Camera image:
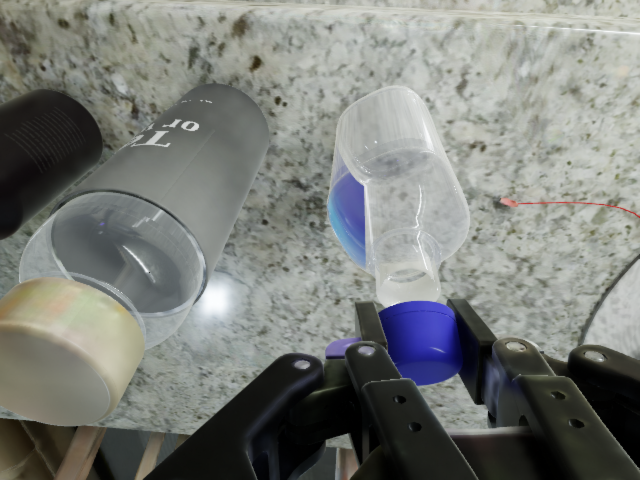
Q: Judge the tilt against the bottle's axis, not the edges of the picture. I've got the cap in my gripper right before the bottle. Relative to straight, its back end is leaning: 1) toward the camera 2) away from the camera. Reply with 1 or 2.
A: 2
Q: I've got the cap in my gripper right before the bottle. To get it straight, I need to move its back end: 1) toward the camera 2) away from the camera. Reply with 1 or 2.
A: 1
